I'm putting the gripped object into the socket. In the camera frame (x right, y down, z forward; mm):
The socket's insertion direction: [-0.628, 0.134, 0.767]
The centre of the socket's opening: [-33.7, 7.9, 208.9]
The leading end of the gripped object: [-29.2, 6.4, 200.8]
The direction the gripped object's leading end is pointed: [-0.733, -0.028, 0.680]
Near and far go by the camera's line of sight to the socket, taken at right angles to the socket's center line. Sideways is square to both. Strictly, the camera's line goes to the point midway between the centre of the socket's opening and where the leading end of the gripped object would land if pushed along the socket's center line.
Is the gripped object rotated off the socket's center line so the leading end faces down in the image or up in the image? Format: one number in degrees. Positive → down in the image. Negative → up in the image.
-10.4

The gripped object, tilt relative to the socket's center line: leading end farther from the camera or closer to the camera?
closer

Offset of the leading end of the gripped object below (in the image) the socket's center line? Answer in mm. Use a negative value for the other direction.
-0.6

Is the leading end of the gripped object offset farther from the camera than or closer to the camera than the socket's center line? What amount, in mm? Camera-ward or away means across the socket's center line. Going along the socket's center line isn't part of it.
closer, 1.5 mm
